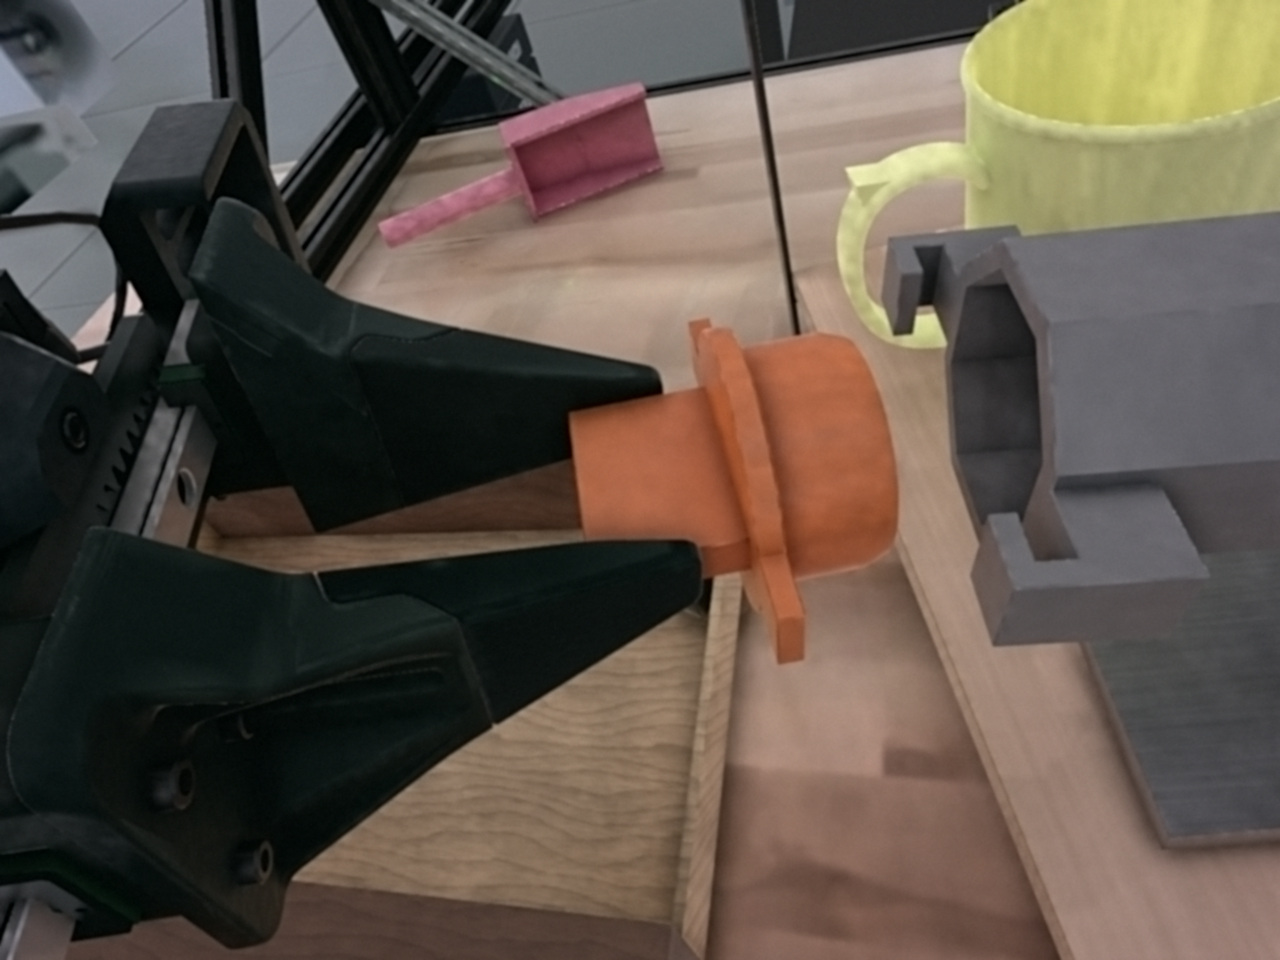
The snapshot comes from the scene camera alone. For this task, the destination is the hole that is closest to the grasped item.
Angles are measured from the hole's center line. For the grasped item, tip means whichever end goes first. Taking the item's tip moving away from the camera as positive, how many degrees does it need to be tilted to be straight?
-5°
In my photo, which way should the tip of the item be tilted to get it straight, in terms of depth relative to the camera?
Toward the camera
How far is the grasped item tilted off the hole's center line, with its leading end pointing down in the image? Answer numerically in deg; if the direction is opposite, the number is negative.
-7
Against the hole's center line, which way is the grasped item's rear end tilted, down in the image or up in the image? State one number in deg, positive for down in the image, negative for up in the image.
7
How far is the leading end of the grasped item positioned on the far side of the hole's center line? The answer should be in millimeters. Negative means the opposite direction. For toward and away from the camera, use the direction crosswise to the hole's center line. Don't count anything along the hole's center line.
1.3
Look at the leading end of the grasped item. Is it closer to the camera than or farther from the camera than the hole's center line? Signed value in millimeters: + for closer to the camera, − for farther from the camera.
-1.3
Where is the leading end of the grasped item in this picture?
(860, 445)
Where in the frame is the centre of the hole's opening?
(990, 406)
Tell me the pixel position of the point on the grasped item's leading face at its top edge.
(839, 333)
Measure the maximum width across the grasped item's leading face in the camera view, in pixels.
227
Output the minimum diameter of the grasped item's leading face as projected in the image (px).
60
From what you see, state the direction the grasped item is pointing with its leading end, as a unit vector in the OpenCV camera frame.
[0.98, -0.19, 0.00]
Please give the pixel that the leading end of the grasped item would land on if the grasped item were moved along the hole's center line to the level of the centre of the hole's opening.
(989, 435)
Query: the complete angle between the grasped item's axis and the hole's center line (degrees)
8
